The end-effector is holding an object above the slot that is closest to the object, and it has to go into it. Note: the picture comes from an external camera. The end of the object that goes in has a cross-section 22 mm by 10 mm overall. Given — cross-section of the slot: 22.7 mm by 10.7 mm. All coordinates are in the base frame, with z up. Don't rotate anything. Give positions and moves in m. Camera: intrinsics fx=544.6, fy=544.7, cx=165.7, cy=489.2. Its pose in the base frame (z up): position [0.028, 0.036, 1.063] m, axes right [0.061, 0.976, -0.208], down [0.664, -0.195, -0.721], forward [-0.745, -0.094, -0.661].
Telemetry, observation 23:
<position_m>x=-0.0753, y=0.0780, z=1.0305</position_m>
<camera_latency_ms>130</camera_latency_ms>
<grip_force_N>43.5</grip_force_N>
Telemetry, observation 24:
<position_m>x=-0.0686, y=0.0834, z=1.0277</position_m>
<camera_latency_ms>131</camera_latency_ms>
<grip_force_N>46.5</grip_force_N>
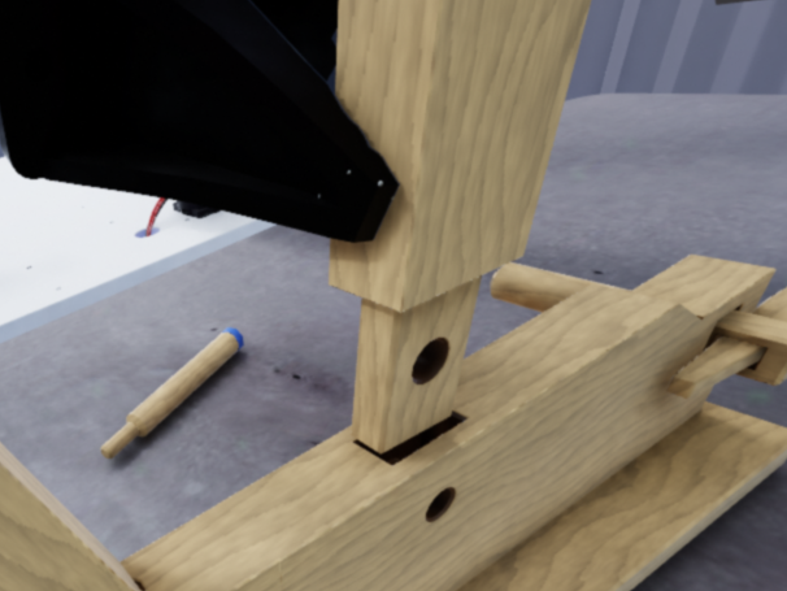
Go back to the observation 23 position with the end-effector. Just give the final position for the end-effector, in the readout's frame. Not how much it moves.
x=-0.0753, y=0.0780, z=1.0305

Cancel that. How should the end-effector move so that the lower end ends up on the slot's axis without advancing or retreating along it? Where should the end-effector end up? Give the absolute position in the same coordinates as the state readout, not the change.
x=-0.0698, y=0.0863, z=1.0277
